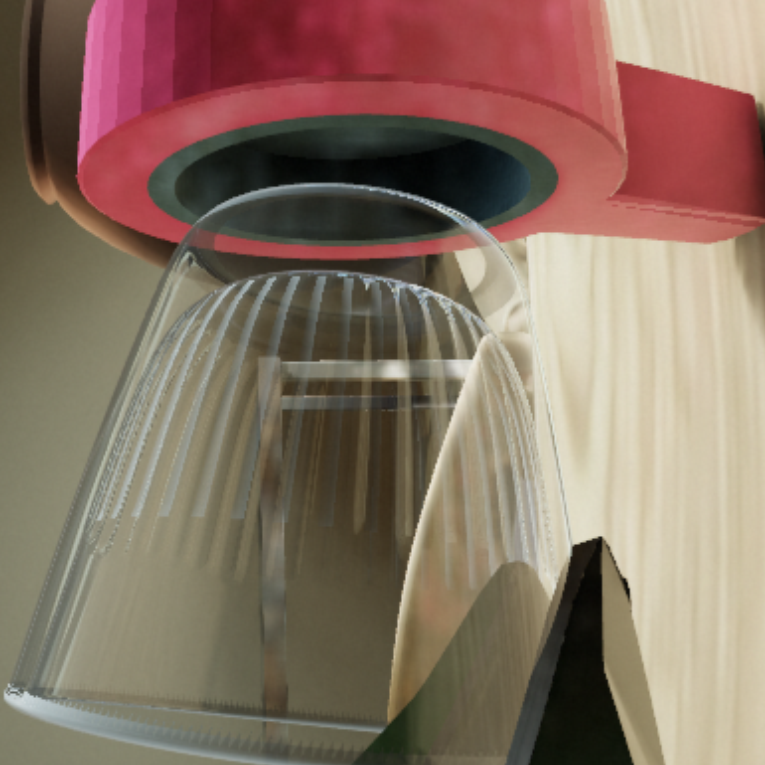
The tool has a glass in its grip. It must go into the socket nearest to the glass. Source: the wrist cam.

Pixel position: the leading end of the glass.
[349, 261]
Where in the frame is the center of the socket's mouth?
[353, 193]
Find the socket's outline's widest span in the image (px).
356
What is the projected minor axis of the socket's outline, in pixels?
114
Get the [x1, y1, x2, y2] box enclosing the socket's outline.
[175, 126, 531, 240]
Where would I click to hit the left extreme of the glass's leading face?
[189, 250]
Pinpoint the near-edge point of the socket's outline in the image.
[351, 126]
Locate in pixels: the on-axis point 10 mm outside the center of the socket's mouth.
[354, 245]
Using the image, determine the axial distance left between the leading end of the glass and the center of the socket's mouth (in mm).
16.4
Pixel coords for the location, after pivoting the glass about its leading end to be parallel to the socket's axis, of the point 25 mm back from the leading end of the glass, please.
[352, 408]
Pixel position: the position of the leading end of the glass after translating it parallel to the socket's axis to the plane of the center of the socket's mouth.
[347, 170]
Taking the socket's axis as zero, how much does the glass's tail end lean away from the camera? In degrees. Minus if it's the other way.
-11
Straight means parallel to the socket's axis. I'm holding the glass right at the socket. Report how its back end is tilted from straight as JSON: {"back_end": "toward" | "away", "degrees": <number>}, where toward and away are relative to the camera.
{"back_end": "toward", "degrees": 11}
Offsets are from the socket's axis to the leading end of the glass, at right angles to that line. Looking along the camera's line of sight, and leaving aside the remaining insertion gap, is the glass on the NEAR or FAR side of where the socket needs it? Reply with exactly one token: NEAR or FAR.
NEAR
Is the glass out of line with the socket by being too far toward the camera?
Yes
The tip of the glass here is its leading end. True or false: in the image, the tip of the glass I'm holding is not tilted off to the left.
True
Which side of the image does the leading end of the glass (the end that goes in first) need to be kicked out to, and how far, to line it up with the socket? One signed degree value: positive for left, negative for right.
6°
